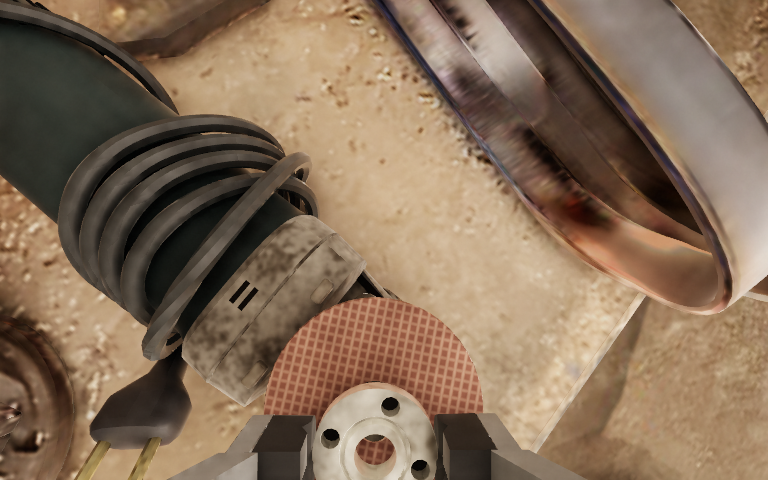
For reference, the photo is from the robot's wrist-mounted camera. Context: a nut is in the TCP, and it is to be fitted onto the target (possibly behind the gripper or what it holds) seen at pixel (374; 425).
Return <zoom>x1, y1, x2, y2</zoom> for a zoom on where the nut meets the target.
<zoom>270, 280, 470, 480</zoom>
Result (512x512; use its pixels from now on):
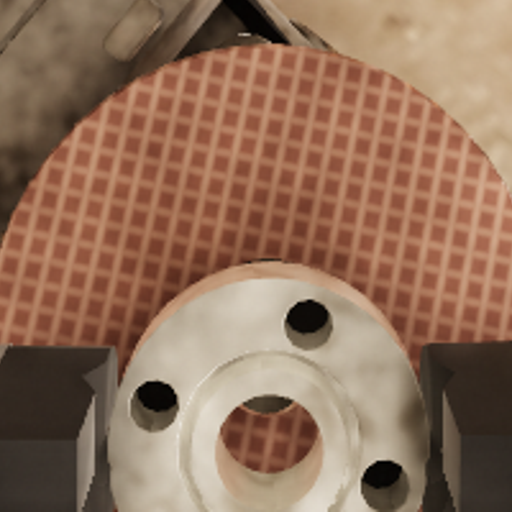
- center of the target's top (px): (267, 373)
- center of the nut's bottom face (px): (269, 419)
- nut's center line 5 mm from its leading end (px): (269, 446)
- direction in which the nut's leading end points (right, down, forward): [-0.02, 0.10, 0.99]
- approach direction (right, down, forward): [-0.03, 0.13, 0.99]
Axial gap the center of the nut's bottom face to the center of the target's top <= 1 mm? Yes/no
yes
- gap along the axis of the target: 0.0007 m
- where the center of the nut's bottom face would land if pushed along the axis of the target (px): (269, 415)
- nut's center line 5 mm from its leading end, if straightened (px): (269, 445)
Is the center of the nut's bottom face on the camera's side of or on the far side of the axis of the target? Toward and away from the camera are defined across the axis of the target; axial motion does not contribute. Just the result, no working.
far side
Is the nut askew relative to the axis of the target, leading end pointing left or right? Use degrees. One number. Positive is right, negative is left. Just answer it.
0
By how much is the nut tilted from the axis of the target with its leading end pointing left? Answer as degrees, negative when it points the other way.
0
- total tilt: 1°
